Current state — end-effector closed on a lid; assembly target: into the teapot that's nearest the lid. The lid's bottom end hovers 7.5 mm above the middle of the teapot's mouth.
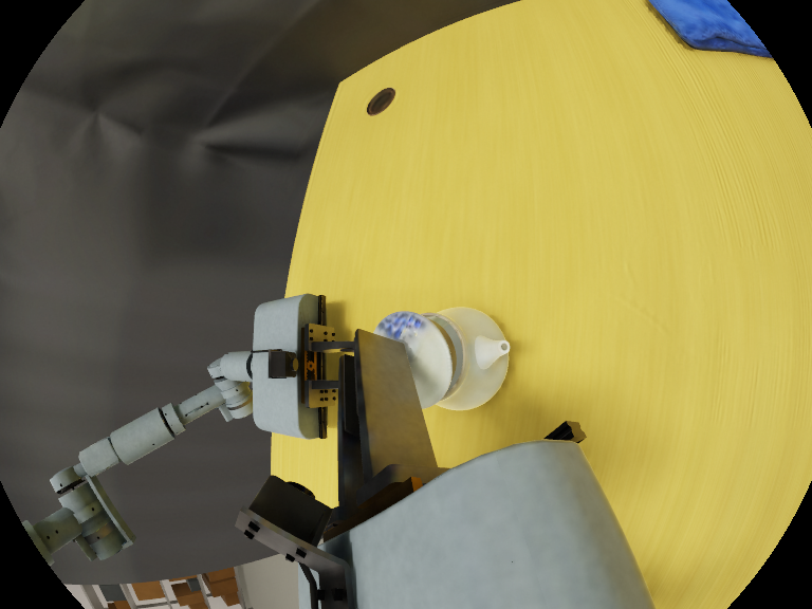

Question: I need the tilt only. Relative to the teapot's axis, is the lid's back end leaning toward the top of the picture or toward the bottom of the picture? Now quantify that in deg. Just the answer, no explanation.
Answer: down, 14°
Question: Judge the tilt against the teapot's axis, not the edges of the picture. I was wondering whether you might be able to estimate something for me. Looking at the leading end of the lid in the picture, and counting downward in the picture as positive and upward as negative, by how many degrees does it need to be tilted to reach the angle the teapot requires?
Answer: +14°
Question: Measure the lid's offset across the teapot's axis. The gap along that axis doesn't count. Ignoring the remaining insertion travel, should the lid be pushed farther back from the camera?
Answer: Yes.
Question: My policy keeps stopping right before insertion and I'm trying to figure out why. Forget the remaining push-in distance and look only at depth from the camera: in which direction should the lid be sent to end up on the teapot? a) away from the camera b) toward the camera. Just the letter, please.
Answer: a
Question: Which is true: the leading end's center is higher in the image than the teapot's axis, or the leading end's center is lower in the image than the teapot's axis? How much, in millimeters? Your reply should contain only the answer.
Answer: higher, 0.8 mm
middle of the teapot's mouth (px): [424, 357]
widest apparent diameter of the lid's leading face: 79 px
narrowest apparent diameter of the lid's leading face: 64 px
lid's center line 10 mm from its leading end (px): [412, 359]
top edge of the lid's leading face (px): [417, 316]
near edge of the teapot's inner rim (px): [462, 358]
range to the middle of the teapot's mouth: 20.9 cm
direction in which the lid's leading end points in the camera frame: [0.60, -0.08, 0.80]
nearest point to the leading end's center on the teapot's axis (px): [418, 357]
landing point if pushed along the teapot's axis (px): [427, 356]
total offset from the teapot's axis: 2.7 mm
